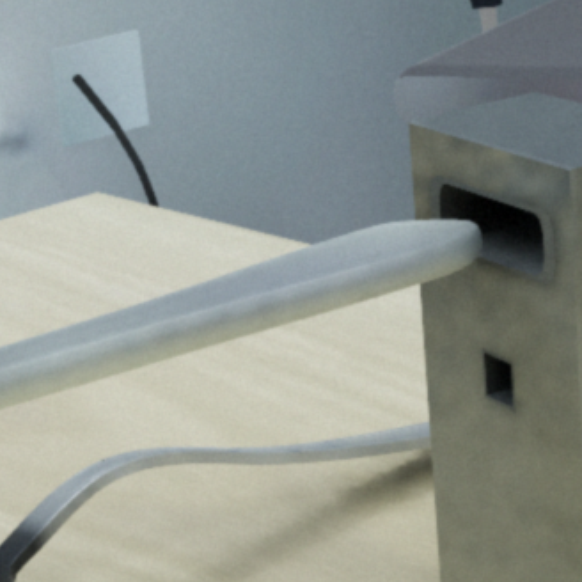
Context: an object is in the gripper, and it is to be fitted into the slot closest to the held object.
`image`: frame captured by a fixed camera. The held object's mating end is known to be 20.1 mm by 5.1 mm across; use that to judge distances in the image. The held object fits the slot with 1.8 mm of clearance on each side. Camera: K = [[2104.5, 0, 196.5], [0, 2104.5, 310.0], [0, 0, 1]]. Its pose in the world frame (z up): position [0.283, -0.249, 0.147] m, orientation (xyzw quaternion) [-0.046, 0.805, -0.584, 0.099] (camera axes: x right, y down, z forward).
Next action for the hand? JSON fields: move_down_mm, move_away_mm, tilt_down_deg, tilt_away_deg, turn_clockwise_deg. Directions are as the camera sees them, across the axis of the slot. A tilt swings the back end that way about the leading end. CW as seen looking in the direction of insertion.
{"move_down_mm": 0.4, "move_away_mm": 0.4, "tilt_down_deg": -3, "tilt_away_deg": -1, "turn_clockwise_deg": 7}
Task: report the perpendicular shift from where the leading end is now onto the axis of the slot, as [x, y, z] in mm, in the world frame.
[0.2, -0.2, -0.5]
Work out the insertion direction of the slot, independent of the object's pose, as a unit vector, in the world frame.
[-0.79, -0.62, 0.00]
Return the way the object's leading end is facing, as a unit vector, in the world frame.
[-0.79, -0.61, 0.05]
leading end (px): [470, 231]
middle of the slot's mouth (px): [490, 229]
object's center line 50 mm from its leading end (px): [129, 336]
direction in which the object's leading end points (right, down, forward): [0.88, -0.27, 0.38]
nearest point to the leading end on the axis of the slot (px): [469, 234]
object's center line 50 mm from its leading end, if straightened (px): [128, 318]
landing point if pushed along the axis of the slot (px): [491, 226]
